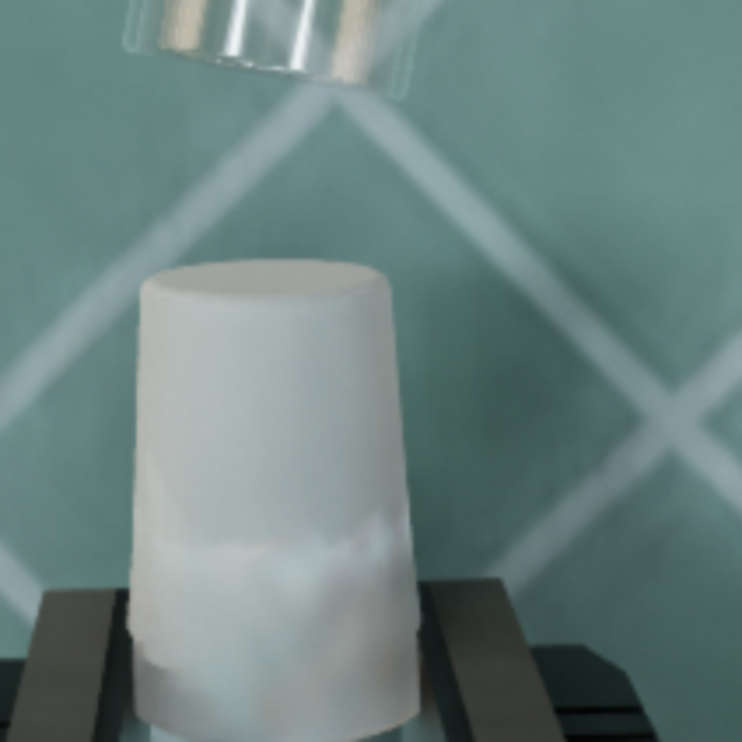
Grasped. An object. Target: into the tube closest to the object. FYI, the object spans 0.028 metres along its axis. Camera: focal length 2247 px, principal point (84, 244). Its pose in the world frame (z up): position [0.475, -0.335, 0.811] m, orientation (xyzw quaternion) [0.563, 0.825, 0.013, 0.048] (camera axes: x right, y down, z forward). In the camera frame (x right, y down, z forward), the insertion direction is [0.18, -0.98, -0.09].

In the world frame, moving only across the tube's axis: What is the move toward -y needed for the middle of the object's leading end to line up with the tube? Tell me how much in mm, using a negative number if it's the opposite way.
+2
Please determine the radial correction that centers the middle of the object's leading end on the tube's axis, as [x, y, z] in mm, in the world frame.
[0.4, -2.2, -12.5]
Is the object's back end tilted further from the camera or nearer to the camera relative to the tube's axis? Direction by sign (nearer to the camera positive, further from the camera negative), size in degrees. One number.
-3.8
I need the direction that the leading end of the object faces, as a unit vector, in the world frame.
[-0.92, -0.39, 0.06]
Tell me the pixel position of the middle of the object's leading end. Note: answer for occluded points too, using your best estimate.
(264, 275)
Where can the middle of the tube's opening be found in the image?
(262, 73)
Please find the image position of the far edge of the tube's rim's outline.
(263, 74)
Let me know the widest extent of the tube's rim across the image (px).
263
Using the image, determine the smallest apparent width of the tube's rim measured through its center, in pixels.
4
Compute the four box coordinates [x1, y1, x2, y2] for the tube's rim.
[134, 50, 393, 96]
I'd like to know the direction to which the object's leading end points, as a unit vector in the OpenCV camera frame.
[-0.04, -0.99, -0.13]
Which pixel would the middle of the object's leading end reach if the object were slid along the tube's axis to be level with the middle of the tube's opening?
(301, 79)
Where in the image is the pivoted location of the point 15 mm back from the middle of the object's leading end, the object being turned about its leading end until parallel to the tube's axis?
(221, 503)
